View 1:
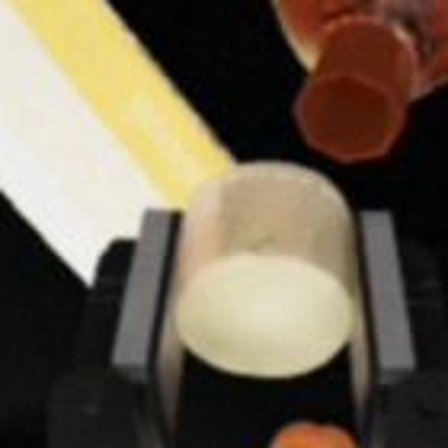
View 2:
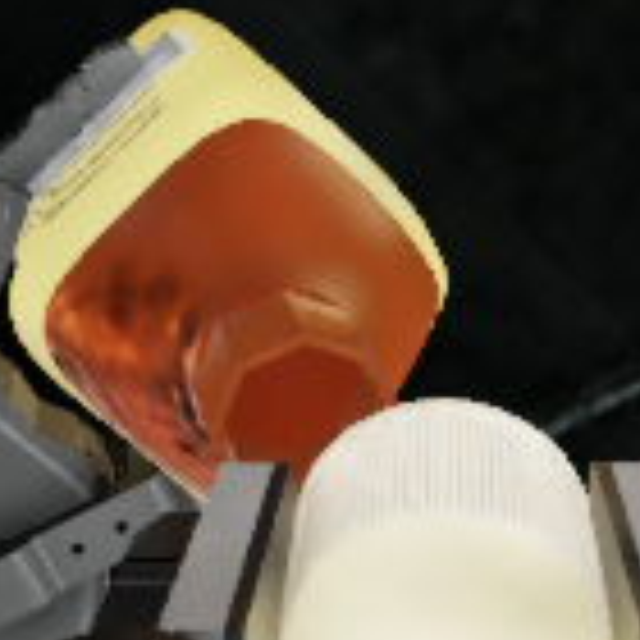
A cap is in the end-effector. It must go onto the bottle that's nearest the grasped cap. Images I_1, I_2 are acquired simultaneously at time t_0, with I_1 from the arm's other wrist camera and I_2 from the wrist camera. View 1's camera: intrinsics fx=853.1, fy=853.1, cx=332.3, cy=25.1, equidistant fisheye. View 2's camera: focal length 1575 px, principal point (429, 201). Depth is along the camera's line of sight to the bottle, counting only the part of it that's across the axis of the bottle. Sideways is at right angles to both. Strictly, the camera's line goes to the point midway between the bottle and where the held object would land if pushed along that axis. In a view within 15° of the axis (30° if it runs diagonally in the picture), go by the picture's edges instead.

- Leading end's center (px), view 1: (265, 224)
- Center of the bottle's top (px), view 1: (347, 117)
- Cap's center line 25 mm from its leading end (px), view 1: (263, 320)
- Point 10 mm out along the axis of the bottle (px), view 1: (338, 144)
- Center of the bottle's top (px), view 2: (307, 428)
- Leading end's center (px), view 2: (446, 536)
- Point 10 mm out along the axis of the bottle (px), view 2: (321, 456)
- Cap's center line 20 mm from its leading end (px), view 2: (446, 637)
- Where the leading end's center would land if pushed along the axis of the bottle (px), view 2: (373, 418)
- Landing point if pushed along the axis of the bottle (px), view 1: (309, 114)
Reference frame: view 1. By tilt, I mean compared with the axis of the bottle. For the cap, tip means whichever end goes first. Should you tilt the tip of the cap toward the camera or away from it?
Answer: toward
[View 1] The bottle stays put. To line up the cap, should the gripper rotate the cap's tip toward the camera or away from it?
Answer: Rotate the tip 6° toward the camera.
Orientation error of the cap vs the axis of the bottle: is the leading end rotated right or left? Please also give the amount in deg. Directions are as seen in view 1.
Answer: Left, 13°
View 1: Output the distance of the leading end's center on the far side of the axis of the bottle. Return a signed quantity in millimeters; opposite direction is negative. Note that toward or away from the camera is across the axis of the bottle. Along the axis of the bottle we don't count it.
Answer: 2.6
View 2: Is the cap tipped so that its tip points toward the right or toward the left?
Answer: Its tip points toward the right.
